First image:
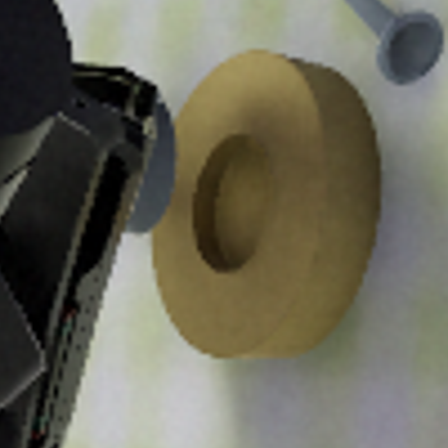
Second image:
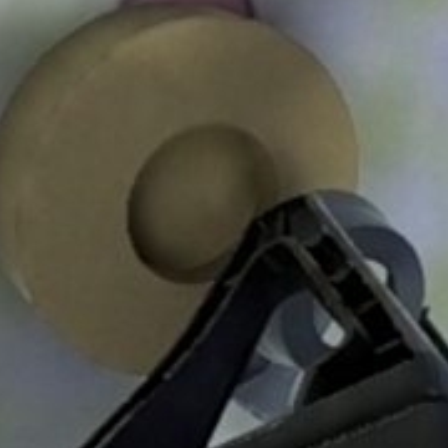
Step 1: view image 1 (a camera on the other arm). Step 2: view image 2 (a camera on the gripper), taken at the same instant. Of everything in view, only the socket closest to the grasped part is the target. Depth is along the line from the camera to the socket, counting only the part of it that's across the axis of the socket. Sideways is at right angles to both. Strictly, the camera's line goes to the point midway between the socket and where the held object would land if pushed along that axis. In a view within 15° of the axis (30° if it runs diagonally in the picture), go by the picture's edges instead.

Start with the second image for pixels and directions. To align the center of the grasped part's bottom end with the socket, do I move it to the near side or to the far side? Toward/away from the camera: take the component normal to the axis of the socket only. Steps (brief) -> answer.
The second image: leading end at (317, 277), socket at (206, 205)
The first image: leading end at (140, 162), socket at (230, 202)
Let g be the gap along the axis, d the offset away from the second image's camera, and s the offset downward in the second image
s ≈ -0.1 mm
In the second image it looks 25.7 mm out along the axis: 0.55 g + 0.84 d = 25.7
In the first image it looks 27.2 mm out along the axis: 0.78 g - 0.16 d - 0.6 s = 27.2
Solving: g = 36.2 mm, d = 6.9 mm
Answer: Near side
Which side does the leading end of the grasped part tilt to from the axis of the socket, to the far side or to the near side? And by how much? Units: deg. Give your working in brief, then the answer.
If it were straight, the grasped part would be seen about 41° from end-on
It's seen about 35° from end-on
Its rear end leans 41 - 35 = 6° to the near side, so its leading end points to the far side
Answer: 6 degrees to the far side
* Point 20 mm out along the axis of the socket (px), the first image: (178, 195)
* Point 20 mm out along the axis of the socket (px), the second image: (251, 235)
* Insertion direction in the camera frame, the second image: [-0.56, -0.29, 0.78]
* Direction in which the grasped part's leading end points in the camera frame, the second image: [-0.48, -0.25, 0.84]
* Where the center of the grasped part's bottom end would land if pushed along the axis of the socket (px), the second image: (229, 219)
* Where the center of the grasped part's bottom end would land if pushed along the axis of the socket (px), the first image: (238, 177)
